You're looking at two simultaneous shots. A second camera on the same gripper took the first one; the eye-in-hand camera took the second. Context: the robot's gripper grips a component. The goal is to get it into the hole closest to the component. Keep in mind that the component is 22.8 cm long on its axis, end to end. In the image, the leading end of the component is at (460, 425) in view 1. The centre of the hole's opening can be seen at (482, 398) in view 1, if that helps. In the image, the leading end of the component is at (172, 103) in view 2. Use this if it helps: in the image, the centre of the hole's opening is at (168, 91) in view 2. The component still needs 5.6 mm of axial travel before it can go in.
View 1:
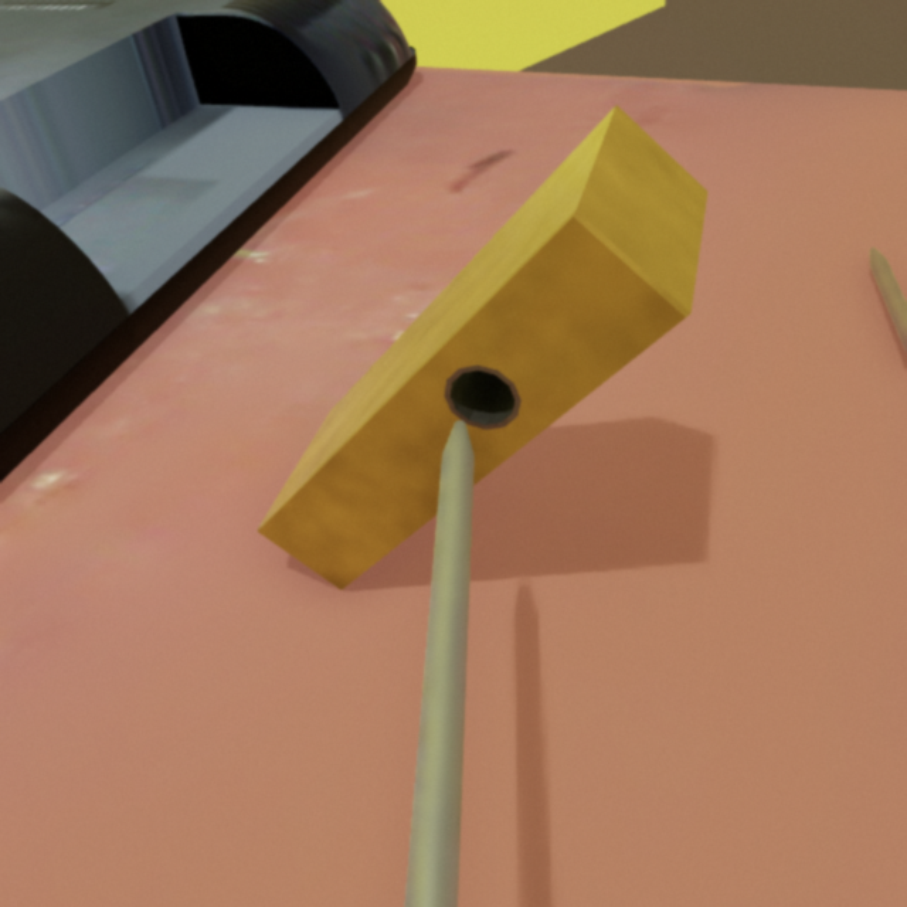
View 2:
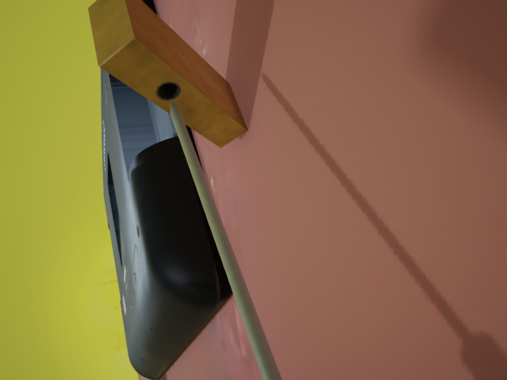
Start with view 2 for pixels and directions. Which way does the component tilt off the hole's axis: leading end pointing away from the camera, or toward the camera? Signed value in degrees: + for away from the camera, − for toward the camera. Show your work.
If it were straight, the component would be seen about 47° from end-on
It's seen about 34° from end-on
Its back end leans 47 - 34 = 13° toward the camera, so its leading end points away from the camera
Final answer: 13

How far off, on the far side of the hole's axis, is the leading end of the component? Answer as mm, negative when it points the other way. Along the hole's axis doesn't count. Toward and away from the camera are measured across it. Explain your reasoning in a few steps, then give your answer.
View 2: leading end at (172, 103), hole at (168, 91)
View 1: leading end at (460, 425), hole at (482, 398)
Let g be the gap along the axis, d the offset away from view 2's camera, and s the offset to the right in view 2
s ≈ 0.0 mm
In view 2 it looks 5.2 mm out along the axis: 0.71 g + 0.7 d = 5.2
In view 1 it looks -1.4 mm across the axis (right is positive): -0.77 d + 0.64 s = -1.4
Solving: g = 5.5 mm, d = 1.8 mm
Final answer: 1.8

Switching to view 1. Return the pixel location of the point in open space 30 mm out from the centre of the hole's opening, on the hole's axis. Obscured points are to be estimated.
(417, 554)

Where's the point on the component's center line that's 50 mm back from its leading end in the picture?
(439, 754)

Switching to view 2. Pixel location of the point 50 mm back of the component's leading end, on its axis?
(200, 183)

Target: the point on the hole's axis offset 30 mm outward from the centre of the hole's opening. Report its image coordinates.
(184, 145)

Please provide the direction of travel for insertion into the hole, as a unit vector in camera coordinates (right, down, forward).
[-0.31, -0.83, 0.46]

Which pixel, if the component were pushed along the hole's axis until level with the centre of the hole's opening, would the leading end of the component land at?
(169, 94)

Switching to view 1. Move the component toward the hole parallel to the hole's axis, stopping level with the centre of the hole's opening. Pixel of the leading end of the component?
(470, 400)
